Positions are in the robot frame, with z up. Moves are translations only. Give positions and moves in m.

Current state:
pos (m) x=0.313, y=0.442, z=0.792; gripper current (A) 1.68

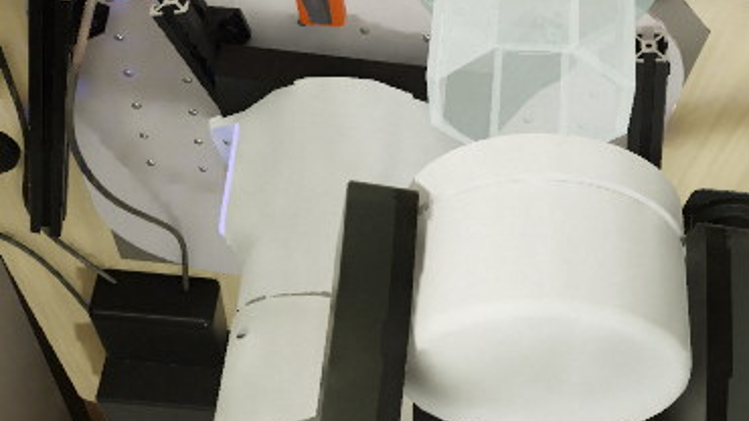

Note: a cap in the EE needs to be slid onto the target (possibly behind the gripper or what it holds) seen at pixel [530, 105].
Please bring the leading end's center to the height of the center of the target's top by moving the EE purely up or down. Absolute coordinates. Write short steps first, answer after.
Now at x=0.313, y=0.442, z=0.792
Move by x=0.000, y=0.000, z=-0.015
x: 0.313 + 0.000 = 0.313
y: 0.442 + 0.000 = 0.442
z: 0.792 - 0.015 = 0.777
=> x=0.313, y=0.442, z=0.777
